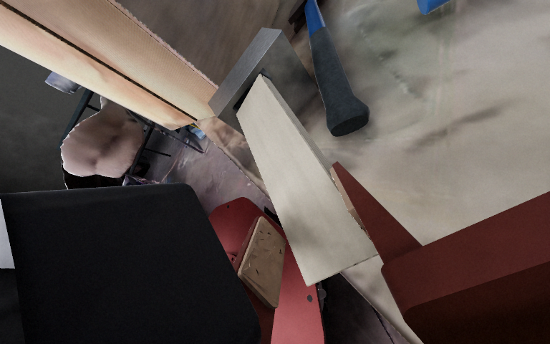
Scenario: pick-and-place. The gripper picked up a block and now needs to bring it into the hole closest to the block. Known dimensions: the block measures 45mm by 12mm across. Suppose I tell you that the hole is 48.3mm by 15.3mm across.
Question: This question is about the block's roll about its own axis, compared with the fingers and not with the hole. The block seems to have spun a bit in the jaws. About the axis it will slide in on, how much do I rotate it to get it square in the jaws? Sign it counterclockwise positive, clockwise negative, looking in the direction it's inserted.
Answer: -15.6°

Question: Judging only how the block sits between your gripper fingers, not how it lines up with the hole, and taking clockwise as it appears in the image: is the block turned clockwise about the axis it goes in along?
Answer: No

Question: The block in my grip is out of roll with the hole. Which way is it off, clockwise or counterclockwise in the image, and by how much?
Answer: Counterclockwise, by 15.2°.

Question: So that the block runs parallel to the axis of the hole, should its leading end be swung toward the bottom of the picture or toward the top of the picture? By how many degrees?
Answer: Down, 11.8°

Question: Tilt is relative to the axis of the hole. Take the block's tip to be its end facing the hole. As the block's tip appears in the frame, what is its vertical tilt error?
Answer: Tip tilted up

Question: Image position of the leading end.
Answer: (251, 97)

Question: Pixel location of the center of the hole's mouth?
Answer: (252, 93)

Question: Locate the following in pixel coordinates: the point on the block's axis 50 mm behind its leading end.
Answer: (269, 131)

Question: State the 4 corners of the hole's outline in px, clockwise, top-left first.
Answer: (263, 67), (272, 79), (243, 117), (232, 108)

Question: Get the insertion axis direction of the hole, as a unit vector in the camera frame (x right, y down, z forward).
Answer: [-0.47, -0.59, 0.66]

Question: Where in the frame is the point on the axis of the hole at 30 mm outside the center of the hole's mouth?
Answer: (265, 103)

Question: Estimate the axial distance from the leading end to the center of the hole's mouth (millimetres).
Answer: 9 mm

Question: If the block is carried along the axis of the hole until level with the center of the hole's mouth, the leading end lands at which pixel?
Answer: (248, 94)
